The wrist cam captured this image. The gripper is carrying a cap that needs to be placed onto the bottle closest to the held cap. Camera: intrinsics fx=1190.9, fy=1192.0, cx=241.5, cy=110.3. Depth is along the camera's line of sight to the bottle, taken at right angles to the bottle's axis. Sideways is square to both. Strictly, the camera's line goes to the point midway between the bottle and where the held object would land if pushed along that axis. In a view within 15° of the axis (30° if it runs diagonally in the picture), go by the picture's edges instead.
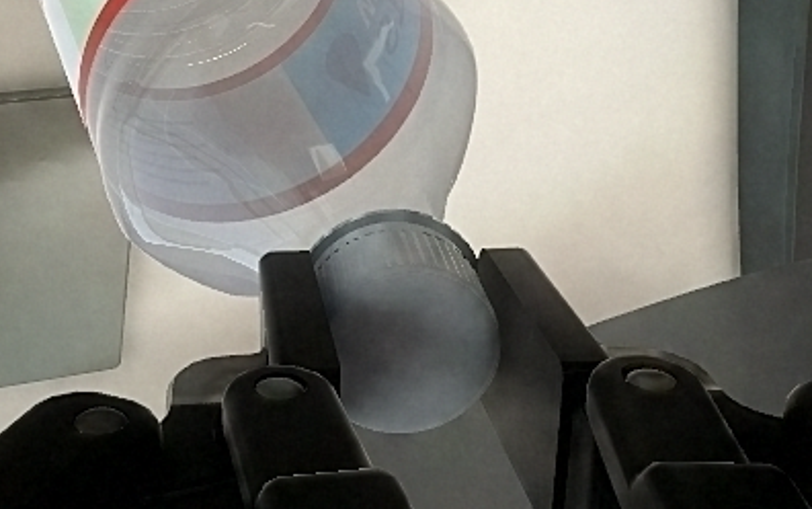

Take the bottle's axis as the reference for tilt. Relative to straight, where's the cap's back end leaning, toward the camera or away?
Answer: It's leaning toward the camera.
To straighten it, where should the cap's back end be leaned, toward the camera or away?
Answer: It should be leaned away from the camera.
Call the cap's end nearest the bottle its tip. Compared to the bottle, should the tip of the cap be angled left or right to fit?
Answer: Left.
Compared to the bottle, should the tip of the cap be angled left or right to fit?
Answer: Left.
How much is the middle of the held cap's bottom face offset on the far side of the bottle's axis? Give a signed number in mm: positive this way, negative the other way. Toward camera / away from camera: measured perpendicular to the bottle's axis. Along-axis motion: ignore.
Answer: 0
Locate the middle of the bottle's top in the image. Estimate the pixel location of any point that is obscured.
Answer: (371, 267)
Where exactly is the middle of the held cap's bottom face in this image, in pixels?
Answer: (387, 293)
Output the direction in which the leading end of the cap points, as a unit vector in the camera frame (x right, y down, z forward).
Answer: [-0.04, -0.36, 0.93]
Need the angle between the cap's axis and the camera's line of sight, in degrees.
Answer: 31.0°
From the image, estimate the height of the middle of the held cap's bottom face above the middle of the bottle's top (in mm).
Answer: 6 mm
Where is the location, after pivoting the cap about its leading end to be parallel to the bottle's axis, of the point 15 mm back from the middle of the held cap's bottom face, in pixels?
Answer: (432, 371)
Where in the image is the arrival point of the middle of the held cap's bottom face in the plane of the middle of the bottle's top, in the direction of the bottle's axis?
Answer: (371, 266)
